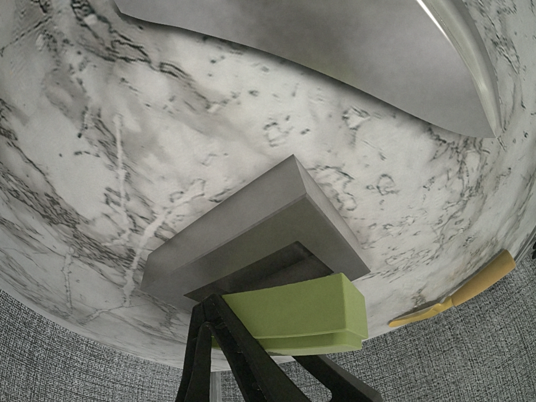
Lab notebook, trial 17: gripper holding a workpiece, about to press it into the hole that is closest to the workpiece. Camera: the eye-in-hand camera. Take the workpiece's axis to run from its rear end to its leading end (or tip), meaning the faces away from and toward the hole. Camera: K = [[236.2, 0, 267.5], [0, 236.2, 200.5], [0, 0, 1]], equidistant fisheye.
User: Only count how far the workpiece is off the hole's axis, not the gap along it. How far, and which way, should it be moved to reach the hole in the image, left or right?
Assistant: 11.5 mm left

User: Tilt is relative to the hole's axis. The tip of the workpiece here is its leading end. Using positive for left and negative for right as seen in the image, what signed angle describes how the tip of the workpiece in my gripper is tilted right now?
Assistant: -9°

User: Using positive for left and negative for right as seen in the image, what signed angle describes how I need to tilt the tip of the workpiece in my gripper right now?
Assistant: 9°

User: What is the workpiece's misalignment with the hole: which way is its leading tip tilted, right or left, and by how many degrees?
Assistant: Right, 9 degrees

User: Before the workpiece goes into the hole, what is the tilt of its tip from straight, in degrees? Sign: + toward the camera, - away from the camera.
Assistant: +6°

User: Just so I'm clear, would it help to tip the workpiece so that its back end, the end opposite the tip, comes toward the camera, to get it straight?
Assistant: Yes

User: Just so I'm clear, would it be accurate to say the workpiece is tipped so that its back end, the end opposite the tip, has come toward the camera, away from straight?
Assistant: No
